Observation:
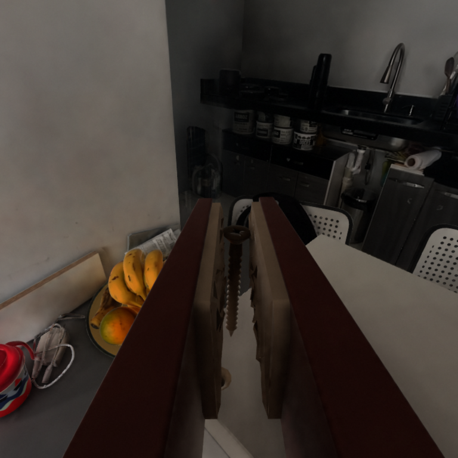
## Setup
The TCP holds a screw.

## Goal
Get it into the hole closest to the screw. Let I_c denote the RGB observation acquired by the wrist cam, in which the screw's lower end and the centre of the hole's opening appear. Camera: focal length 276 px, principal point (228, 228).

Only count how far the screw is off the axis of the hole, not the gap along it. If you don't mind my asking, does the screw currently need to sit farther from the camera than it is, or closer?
closer

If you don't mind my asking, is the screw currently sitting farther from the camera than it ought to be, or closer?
farther

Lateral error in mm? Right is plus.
2.9 mm

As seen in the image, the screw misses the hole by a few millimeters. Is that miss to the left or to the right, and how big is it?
To the right, 2.9 mm

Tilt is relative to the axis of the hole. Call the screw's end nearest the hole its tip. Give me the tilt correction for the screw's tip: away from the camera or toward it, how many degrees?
Away from the camera, 5°
